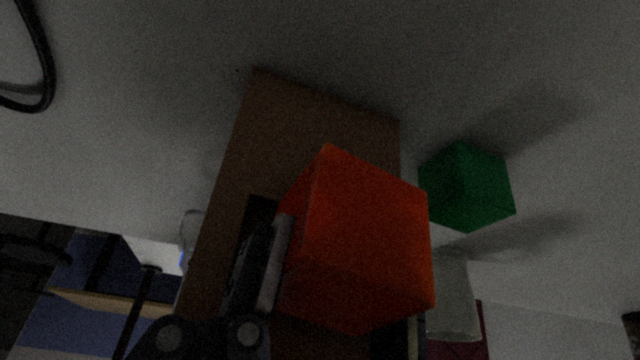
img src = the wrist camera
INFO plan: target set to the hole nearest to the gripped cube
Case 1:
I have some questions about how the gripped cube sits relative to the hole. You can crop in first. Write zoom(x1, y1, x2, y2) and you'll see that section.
zoom(140, 50, 450, 360)
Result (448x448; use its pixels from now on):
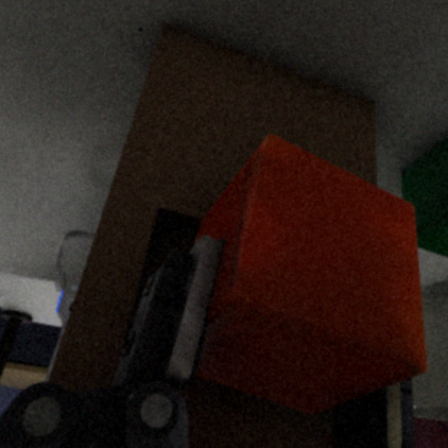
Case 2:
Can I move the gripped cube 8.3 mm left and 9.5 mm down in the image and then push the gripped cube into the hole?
No. That move goes the wrong way. Swing the gripped cube's rear end 6.4° left and 6.6° down in the image, pivoting on its leading end. Roll it 6.0° counterclockwise, as seen from its rear end. Shift the gripped cube 8.3 mm left and 9.5 mm up in the image. Then push it straight in.
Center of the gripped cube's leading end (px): (253, 311)
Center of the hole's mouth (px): (215, 293)
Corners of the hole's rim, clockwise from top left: (158, 206), (290, 243), (277, 387), (119, 357)
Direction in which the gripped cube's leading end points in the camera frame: [-0.46, 0.53, 0.71]
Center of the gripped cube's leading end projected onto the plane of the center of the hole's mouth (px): (237, 323)
